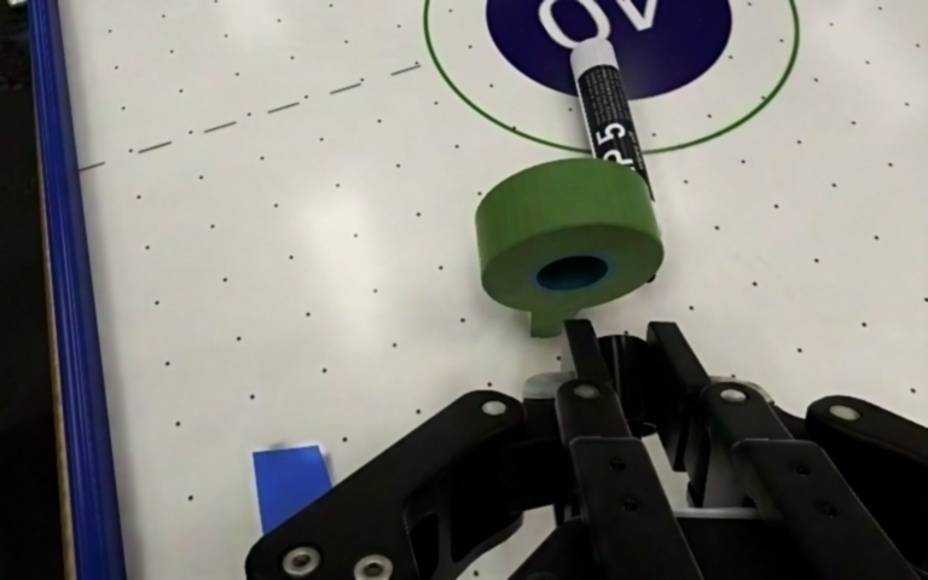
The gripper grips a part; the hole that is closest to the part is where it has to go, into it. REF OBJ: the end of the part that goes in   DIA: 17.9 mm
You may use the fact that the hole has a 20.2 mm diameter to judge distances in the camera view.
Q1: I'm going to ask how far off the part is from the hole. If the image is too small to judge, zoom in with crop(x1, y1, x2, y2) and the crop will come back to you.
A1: crop(500, 170, 770, 440)
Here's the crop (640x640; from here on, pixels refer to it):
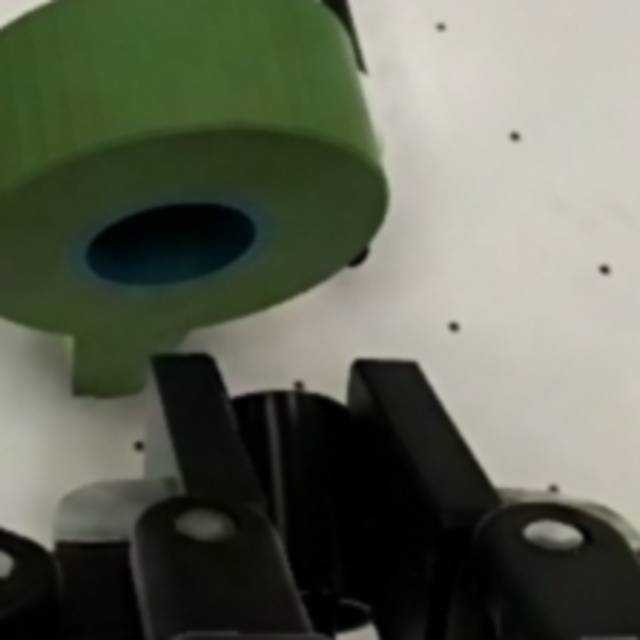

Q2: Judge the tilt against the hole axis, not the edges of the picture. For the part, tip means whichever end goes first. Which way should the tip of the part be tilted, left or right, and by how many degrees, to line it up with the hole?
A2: Left, 7.0 degrees

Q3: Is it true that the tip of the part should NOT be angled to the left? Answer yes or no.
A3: no

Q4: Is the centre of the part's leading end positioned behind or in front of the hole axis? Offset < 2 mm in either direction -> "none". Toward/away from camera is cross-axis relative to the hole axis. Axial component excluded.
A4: Behind

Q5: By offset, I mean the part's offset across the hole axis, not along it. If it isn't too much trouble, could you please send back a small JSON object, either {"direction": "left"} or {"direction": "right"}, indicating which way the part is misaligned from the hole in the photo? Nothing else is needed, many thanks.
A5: {"direction": "right"}
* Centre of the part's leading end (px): (276, 415)
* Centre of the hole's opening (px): (170, 246)
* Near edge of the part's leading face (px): (272, 388)
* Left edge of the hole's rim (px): (86, 262)
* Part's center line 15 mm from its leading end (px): (285, 545)
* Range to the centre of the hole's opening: 18.2 cm
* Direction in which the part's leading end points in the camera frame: [0.04, -0.89, 0.45]
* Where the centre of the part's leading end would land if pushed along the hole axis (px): (240, 242)
